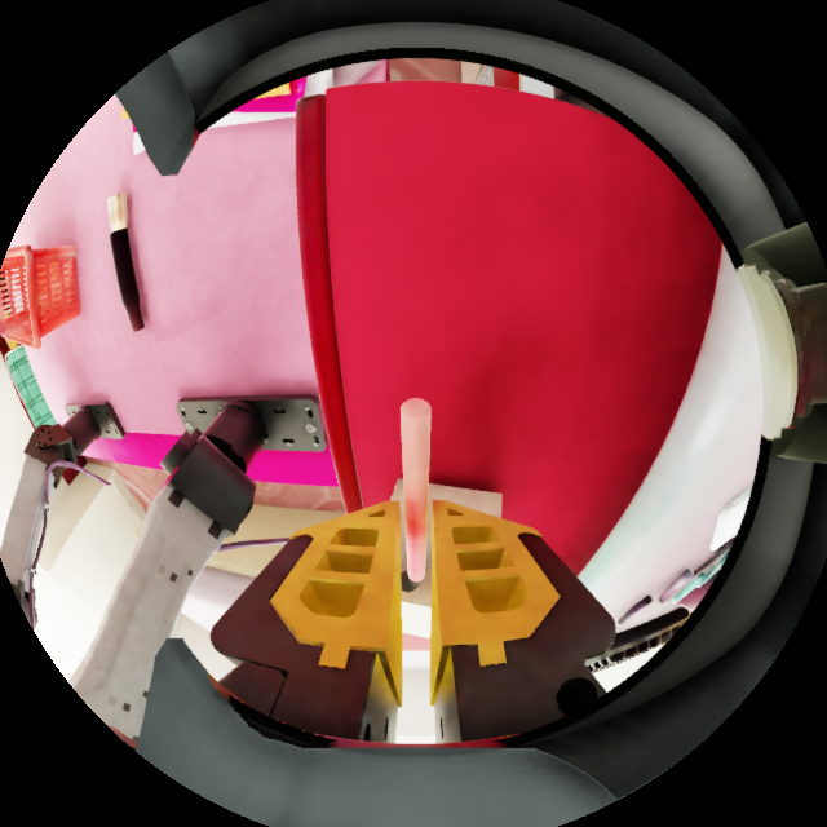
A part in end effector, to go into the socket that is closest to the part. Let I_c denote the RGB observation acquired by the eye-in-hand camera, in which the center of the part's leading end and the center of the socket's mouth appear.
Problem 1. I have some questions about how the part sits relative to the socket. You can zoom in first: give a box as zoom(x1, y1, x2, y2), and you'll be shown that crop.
zoom(350, 510, 480, 640)
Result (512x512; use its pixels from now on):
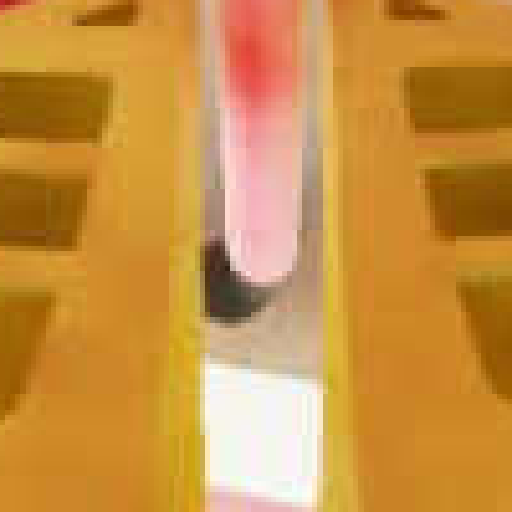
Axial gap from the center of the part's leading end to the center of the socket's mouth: 6 mm
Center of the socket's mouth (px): (227,281)
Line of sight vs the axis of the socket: 24°
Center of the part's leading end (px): (262,254)
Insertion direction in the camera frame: [0.01, 0.83, 0.56]
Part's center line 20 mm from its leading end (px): (262,159)
